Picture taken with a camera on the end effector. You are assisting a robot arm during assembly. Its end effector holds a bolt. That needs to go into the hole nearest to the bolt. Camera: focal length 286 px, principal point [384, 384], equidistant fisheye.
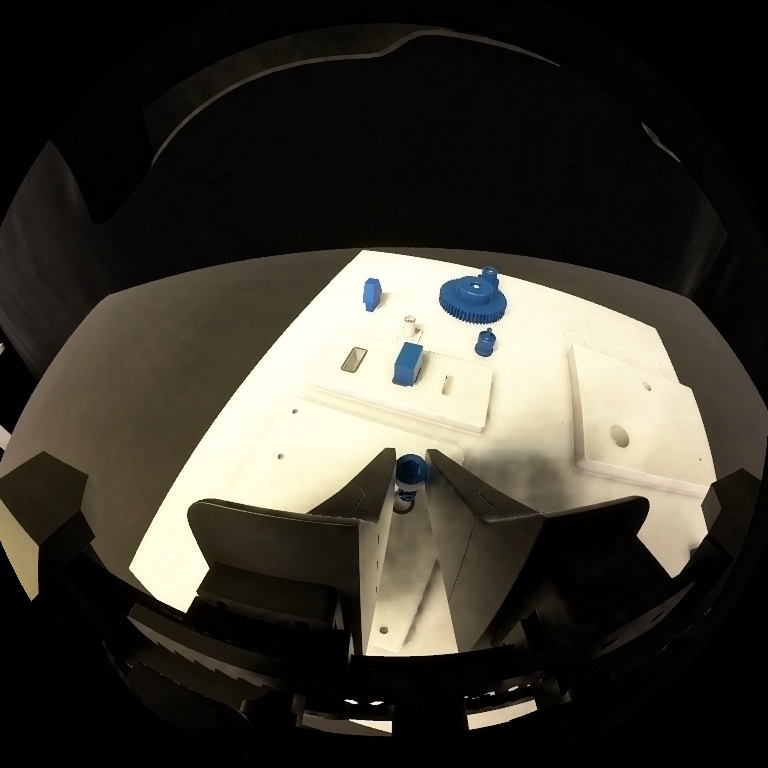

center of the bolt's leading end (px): [407, 493]
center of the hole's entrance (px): [401, 502]
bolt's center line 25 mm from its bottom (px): [410, 472]
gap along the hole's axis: 11 mm
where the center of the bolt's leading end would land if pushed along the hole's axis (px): [406, 499]
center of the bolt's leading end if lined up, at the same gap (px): [402, 495]
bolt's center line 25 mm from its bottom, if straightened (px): [410, 473]

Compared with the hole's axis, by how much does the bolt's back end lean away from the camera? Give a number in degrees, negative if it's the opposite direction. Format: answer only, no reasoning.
1
